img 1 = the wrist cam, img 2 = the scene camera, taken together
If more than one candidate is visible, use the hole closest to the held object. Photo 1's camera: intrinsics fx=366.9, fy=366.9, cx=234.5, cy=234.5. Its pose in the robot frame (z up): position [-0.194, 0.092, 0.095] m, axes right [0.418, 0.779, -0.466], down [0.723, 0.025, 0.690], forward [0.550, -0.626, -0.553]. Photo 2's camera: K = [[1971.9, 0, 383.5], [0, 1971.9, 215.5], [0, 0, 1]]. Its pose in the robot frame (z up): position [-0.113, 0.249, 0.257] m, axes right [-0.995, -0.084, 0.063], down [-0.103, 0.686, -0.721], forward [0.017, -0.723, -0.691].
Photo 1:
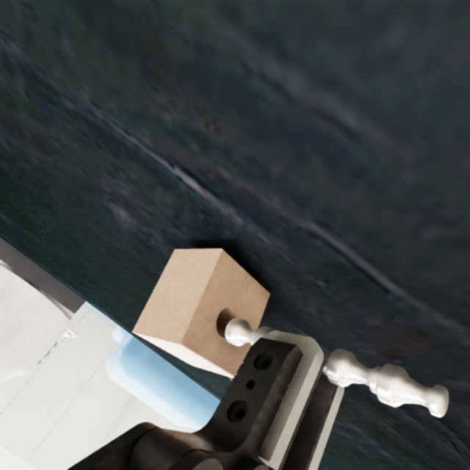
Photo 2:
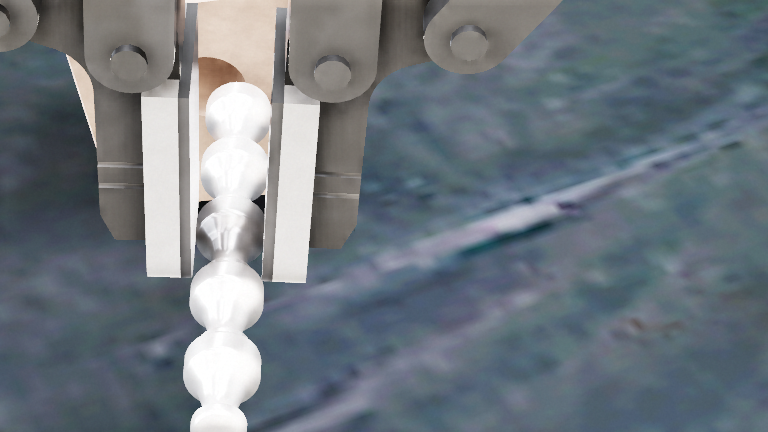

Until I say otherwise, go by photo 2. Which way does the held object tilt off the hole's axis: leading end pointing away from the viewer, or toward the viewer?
Away
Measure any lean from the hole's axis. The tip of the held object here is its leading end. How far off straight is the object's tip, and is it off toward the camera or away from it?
7°, away from the camera
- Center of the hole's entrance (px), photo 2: [207, 87]
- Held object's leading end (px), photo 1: [234, 330]
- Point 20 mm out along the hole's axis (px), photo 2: [199, 163]
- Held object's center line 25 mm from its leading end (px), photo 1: [279, 346]
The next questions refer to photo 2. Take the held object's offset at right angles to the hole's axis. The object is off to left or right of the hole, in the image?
Right
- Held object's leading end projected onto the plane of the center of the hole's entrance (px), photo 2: [242, 59]
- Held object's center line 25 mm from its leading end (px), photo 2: [233, 194]
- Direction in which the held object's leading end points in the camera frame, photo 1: [-0.67, -0.04, 0.74]
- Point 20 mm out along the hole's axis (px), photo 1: [261, 328]
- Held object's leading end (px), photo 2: [238, 107]
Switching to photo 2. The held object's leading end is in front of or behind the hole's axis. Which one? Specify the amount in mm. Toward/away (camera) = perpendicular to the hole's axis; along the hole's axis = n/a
6.9 mm in front
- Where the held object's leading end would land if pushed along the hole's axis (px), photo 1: [212, 326]
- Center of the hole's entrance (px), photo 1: [226, 322]
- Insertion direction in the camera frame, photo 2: [0.00, -0.69, 0.72]
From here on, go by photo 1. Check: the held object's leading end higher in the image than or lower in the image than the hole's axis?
Lower
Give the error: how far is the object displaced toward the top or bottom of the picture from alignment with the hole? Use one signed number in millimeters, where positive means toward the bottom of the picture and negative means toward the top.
+2.7 mm
